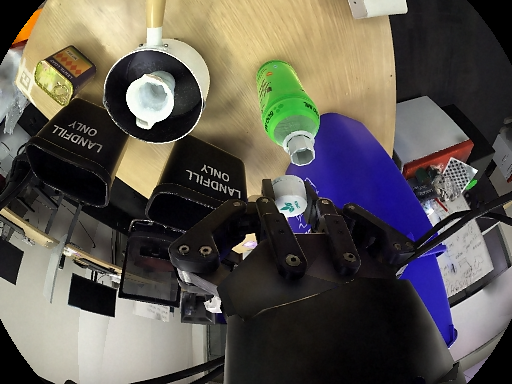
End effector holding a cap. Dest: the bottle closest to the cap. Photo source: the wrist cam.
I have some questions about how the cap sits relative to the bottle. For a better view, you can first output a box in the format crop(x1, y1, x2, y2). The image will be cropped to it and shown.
crop(220, 130, 320, 230)
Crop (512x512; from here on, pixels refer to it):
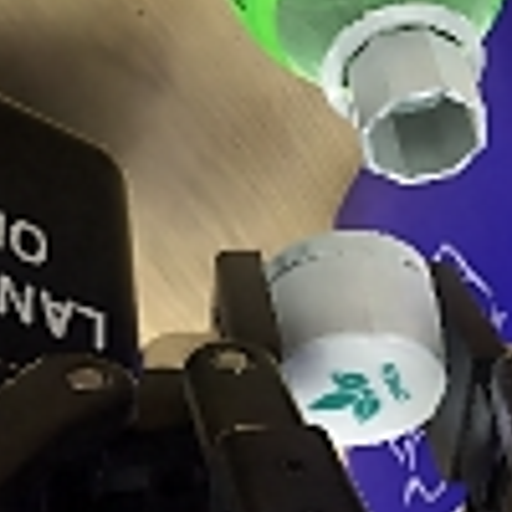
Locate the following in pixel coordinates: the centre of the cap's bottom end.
[341, 292]
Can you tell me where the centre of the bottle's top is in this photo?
[424, 138]
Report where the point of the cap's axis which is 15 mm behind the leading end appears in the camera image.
[350, 365]
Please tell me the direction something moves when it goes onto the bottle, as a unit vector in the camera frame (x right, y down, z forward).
[-0.05, -0.81, 0.59]
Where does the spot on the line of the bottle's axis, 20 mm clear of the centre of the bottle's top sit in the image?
[448, 221]
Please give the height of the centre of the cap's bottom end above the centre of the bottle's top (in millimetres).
29.5
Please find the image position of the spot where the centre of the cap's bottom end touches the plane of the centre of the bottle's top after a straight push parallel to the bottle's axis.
[317, 163]
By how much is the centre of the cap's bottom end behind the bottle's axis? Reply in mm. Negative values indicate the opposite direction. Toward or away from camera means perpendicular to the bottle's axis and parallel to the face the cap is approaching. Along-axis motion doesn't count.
+0.1
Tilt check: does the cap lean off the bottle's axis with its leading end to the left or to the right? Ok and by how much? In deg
1° right
